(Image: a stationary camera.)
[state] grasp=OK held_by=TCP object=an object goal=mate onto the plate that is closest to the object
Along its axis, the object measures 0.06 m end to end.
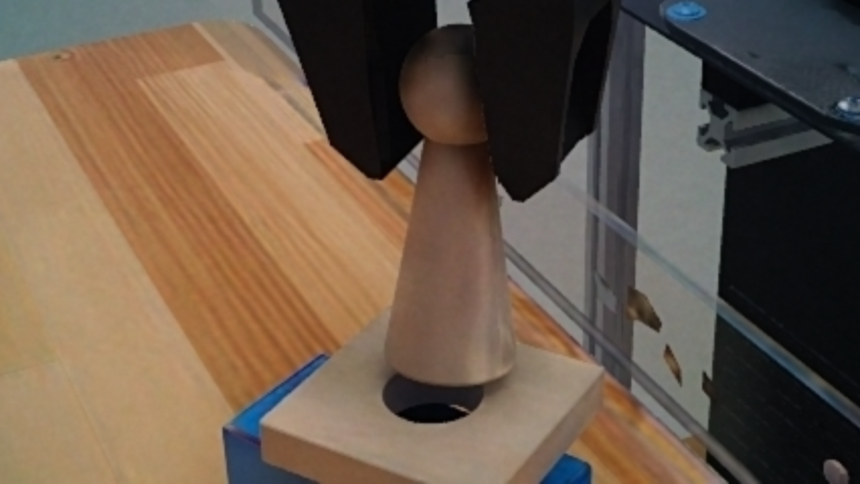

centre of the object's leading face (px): (450, 356)
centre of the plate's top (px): (434, 393)
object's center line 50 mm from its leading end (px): (459, 86)
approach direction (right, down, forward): [0.04, 0.88, 0.47]
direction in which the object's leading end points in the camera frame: [-0.01, 0.93, 0.36]
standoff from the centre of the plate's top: 2.6 mm
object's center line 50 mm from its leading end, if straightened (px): (444, 99)
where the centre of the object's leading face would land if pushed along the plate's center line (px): (450, 368)
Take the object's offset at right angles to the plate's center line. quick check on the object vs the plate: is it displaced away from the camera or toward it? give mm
away from the camera, 7.5 mm
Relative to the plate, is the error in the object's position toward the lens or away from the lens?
Away from the lens
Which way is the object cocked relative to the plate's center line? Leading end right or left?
left
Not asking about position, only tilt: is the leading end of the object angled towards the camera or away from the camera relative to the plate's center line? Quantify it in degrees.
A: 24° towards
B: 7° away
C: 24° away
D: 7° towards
D
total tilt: 8°
